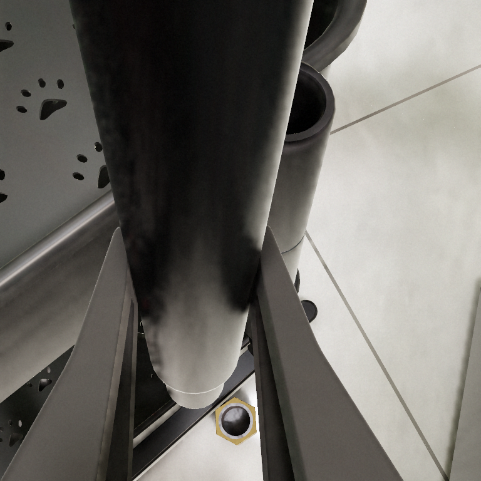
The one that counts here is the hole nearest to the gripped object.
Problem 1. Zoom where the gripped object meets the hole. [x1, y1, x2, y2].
[90, 260, 300, 470]
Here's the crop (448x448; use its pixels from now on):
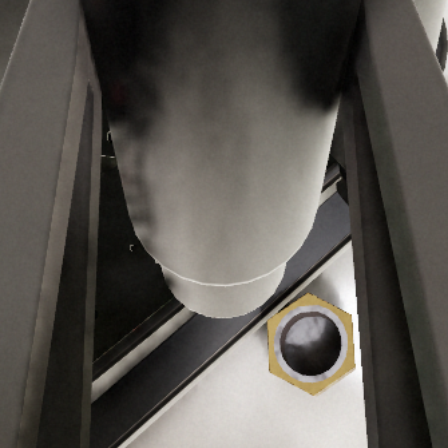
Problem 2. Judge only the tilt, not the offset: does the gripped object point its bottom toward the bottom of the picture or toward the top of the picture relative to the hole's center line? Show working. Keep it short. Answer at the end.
Bottom at (224, 256)
50 mm back along its center line: (223, 150)
If it were straight, that would be at (181, 211)
The difference has a component of 62.0 px toward the top of the picture
At about 7.51 px/mm, that's 62.0 / 7.51 = 8.3 mm
Its upper end leans asin(8.3 / 50) = 10° that way, so its bottom points toward the bottom of the picture
So: down
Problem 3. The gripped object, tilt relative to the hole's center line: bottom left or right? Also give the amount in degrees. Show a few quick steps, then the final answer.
Bottom at (224, 256)
50 mm back along its center line: (223, 150)
If it were straight, that would be at (181, 211)
The difference has a component of 38.3 px right
At about 7.46 px/mm, that's 38.3 / 7.46 = 5.1 mm
Its upper end leans asin(5.1 / 50) = 6° that way, so its bottom points left
So: left, 6°
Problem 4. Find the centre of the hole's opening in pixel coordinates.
(310, 343)
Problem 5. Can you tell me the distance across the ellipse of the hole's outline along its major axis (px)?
65 px
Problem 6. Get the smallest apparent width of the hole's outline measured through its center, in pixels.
62 px
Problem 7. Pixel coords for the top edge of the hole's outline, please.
(310, 310)
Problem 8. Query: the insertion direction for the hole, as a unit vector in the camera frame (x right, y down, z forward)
[0.03, 0.36, 0.93]
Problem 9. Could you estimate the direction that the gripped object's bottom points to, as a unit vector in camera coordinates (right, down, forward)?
[-0.07, 0.50, 0.86]
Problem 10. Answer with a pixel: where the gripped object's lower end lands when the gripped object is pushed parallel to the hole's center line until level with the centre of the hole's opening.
(306, 343)
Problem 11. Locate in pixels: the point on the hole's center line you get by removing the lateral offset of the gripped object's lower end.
(235, 256)
